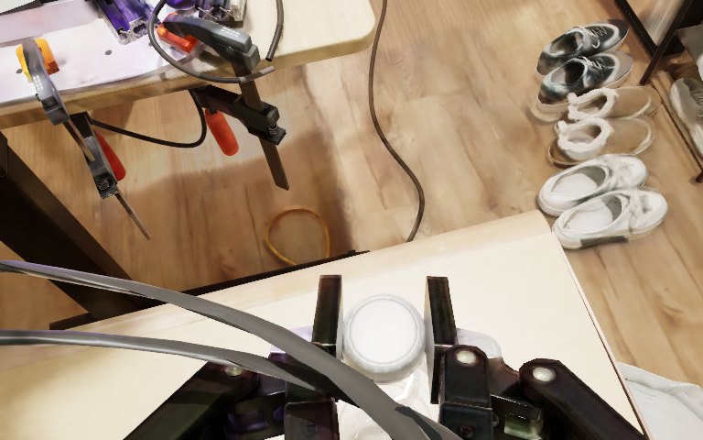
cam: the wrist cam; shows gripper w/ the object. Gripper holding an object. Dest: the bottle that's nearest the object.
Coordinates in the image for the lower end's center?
[382, 340]
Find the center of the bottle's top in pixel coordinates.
[384, 375]
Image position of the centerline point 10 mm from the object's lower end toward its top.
[383, 332]
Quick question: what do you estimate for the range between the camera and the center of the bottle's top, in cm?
27.2 cm
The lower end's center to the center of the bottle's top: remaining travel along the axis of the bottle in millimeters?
Can't tell exactly from nearly end-on: roughly 49 to 77 mm. A look from the side would settle it.
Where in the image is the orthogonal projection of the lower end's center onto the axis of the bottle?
[384, 329]
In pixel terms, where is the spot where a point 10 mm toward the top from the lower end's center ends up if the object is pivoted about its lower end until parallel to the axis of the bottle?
[382, 331]
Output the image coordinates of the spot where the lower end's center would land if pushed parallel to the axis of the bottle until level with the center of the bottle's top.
[383, 384]
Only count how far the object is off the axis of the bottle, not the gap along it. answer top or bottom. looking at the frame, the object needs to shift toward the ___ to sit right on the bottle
top
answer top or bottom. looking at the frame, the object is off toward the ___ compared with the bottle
bottom
